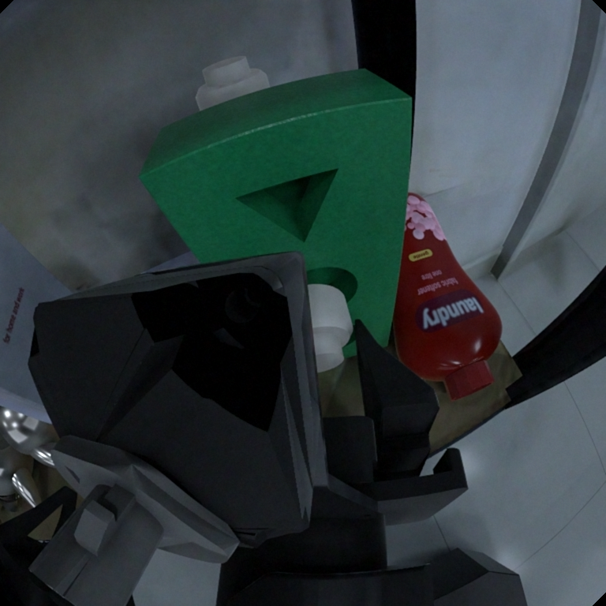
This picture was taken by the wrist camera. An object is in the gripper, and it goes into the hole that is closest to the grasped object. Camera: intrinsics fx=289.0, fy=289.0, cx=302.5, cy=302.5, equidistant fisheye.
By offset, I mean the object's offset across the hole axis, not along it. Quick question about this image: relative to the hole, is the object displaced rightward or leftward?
It's displaced leftward.
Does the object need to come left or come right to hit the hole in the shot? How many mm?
Right, 9.0 mm
